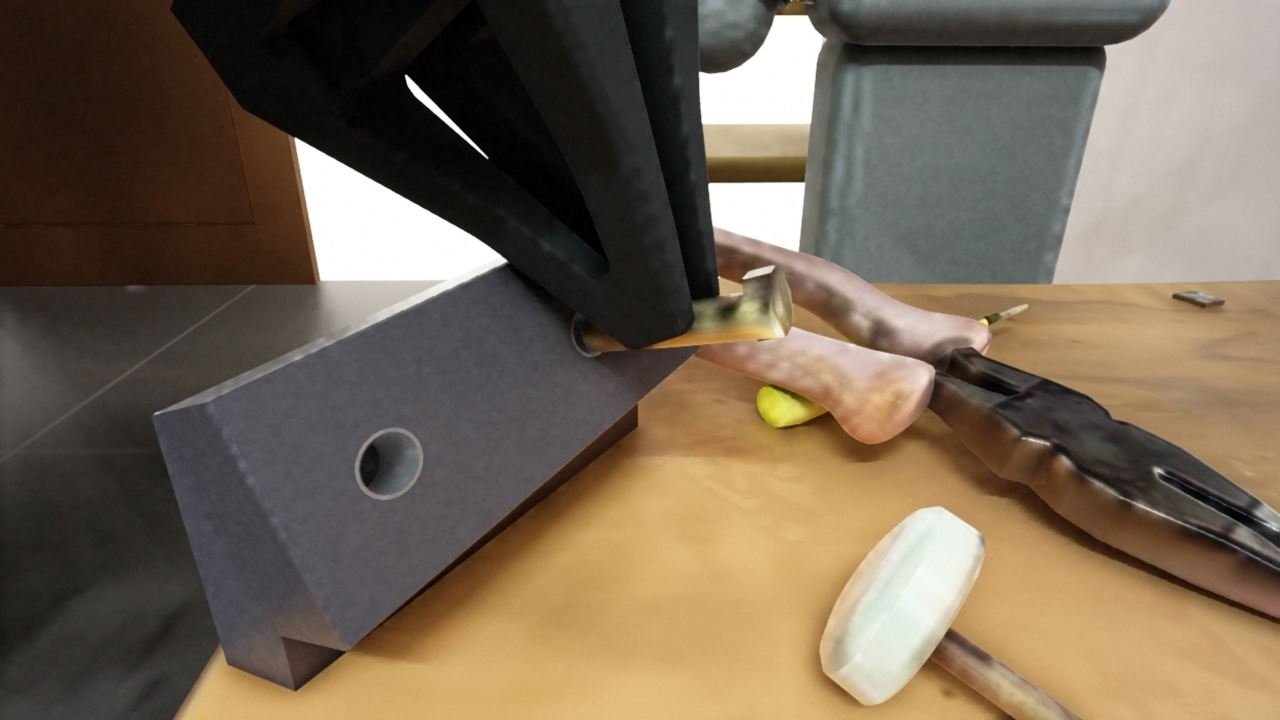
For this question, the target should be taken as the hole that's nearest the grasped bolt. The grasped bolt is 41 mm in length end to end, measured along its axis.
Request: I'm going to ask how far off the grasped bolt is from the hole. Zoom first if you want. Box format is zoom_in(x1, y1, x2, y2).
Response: zoom_in(530, 210, 730, 410)
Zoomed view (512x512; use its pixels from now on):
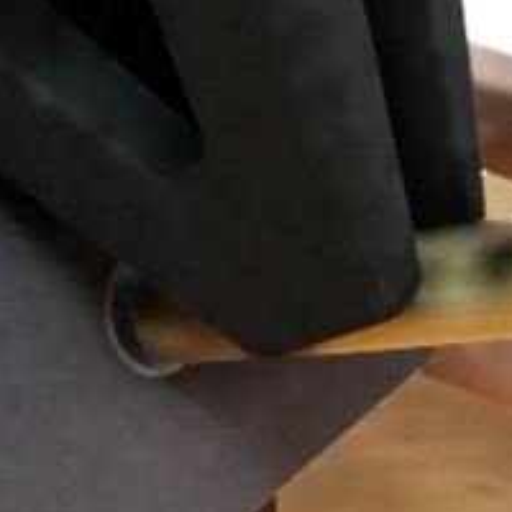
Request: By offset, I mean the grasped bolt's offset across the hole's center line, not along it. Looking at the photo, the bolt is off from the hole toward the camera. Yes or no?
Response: Yes
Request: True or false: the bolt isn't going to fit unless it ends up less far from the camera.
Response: False
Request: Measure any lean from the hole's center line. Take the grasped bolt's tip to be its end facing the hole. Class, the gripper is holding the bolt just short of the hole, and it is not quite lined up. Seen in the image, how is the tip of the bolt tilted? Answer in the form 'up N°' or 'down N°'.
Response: up 4°
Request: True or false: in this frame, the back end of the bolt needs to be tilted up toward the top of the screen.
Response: True
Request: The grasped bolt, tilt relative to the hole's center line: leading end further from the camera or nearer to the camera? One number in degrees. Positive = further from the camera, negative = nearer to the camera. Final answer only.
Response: -1
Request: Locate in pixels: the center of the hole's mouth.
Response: [155, 310]
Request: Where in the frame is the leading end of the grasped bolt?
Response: [159, 312]
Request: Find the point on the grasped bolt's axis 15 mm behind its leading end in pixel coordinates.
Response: [320, 295]
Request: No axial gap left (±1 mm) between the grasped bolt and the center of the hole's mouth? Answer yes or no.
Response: Yes
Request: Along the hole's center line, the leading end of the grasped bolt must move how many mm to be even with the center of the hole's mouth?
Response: 1 mm
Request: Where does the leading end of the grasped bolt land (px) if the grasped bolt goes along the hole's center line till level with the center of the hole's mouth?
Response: [150, 314]
